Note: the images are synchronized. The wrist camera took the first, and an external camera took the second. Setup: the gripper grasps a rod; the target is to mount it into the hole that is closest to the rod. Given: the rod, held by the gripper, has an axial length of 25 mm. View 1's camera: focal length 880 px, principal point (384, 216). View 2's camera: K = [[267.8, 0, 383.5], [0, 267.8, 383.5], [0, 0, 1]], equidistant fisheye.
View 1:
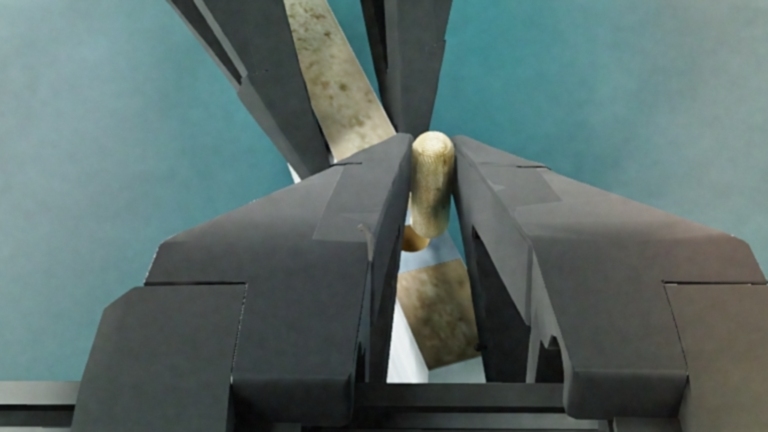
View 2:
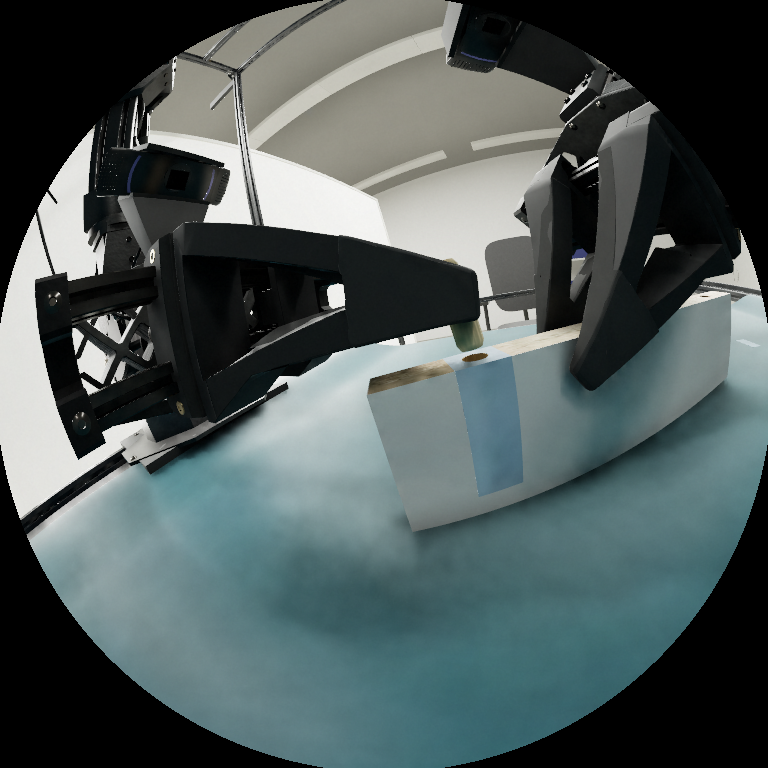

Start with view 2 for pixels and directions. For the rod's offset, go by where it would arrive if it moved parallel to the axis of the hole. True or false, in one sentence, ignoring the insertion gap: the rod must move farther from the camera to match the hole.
True, it must move farther from the camera.

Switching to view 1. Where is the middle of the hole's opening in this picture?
(410, 238)

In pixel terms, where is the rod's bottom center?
(429, 226)

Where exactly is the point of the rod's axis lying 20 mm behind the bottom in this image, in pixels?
(432, 161)

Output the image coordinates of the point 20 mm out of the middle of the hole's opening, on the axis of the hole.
(412, 167)

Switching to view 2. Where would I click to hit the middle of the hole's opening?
(475, 357)

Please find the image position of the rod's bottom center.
(471, 347)

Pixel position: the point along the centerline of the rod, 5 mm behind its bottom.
(466, 330)

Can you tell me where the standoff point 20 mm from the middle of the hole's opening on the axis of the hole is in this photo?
(460, 289)

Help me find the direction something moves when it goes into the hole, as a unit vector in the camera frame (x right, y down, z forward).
[0.26, 0.92, 0.28]

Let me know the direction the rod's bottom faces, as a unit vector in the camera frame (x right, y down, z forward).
[0.36, 0.91, 0.22]

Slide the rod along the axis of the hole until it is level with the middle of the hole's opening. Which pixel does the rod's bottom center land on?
(474, 361)

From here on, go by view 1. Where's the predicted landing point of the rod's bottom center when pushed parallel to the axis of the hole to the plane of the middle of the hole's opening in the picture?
(429, 239)

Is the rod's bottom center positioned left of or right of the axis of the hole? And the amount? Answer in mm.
right, 3.8 mm

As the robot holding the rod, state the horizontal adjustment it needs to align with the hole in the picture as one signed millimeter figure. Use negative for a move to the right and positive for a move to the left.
+3.8 mm
